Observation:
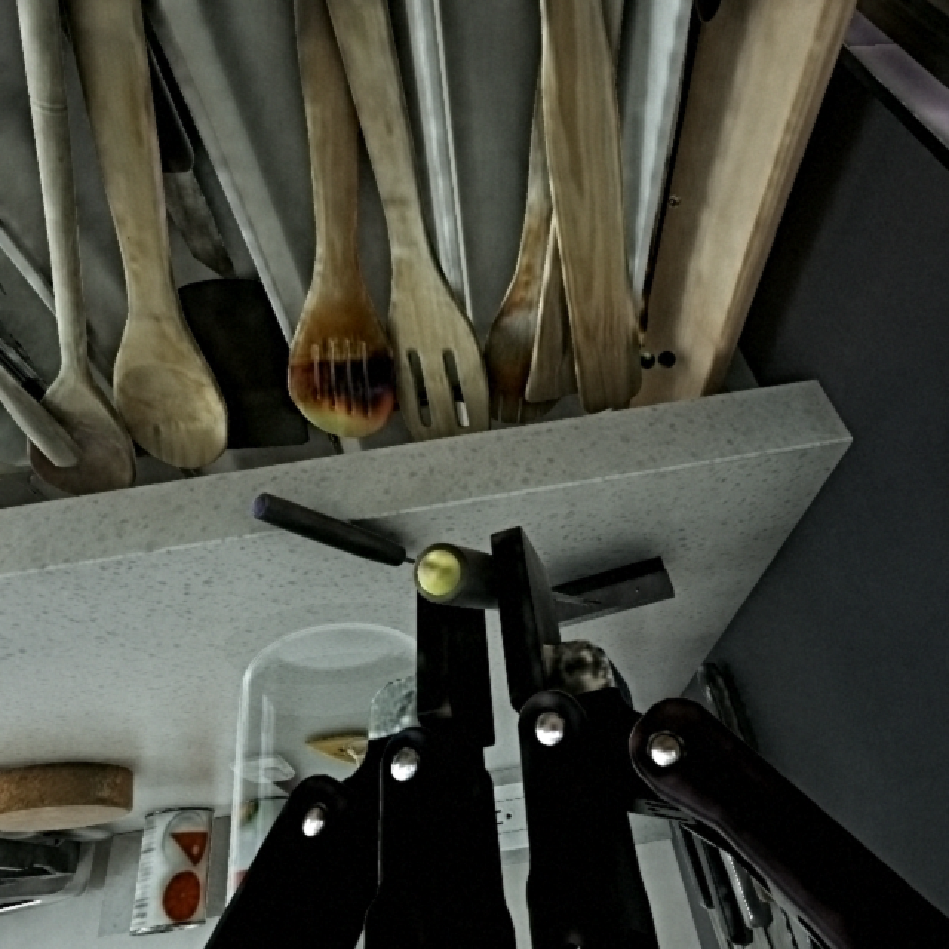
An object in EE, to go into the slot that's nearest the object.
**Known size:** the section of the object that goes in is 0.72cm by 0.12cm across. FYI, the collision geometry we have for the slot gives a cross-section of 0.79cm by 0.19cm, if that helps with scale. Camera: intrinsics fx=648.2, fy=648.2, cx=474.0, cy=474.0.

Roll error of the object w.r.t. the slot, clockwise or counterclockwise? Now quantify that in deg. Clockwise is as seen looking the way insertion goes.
6° clockwise

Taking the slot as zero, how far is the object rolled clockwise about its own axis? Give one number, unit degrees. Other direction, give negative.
6

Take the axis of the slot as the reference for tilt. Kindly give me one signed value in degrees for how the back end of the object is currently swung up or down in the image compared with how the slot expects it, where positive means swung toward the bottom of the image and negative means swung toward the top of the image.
+3°

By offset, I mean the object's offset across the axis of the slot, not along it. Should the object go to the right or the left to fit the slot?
It should go to the left.

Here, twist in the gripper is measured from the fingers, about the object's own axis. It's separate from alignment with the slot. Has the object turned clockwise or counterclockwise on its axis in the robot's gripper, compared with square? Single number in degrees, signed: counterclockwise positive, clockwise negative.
-6

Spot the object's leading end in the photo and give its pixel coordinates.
[594, 603]

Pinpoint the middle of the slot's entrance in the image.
[589, 602]

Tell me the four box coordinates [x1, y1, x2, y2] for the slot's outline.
[582, 599, 596, 606]

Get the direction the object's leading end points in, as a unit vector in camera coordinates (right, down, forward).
[0.30, 0.21, 0.93]

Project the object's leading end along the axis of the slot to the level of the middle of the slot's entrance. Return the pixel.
[594, 604]

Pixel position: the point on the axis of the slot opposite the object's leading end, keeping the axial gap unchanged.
[588, 602]
